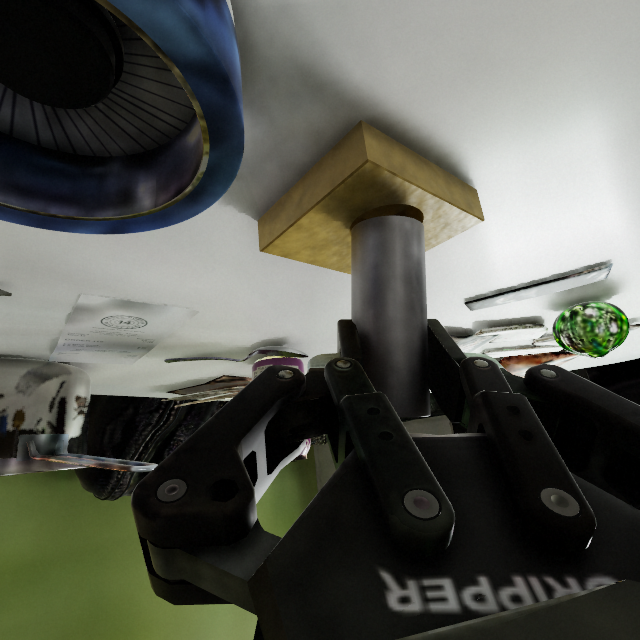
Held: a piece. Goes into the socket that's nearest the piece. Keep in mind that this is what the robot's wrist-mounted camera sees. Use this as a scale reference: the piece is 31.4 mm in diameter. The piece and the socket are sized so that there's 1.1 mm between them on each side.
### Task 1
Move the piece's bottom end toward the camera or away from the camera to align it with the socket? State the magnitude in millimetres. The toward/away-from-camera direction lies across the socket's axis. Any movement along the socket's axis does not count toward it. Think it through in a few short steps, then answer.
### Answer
Leading end at (387, 231), socket at (386, 226)
Gap along the axis ≈ 5.7 mm
Pushed straight in, it lands at (385, 220)
Its miss has a component of 6.0 px toward the camera
Scale that way ≈ 1.14 px/mm
Offset = 6.0 / 1.14 = 5.3 mm
Answer: 5.3 mm away

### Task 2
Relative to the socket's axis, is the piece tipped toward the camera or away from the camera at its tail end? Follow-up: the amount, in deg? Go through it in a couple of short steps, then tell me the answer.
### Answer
If it were straight, the piece would be seen about 61° from end-on
It's seen about 67° from end-on
Its tail end leans 67 - 61 = 6° away from the camera, so its leading end points toward the camera
Answer: 6° away

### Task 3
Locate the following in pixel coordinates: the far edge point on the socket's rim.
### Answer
(389, 242)

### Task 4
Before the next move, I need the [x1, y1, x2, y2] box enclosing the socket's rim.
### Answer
[349, 203, 423, 244]

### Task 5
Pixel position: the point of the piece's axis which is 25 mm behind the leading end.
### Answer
(388, 286)

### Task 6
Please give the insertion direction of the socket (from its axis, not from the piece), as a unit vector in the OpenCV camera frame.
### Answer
[-0.10, -0.95, 0.30]

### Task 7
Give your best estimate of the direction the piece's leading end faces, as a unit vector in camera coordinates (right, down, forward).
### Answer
[0.01, -0.98, 0.18]

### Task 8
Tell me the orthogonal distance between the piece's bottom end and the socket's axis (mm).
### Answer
5.3
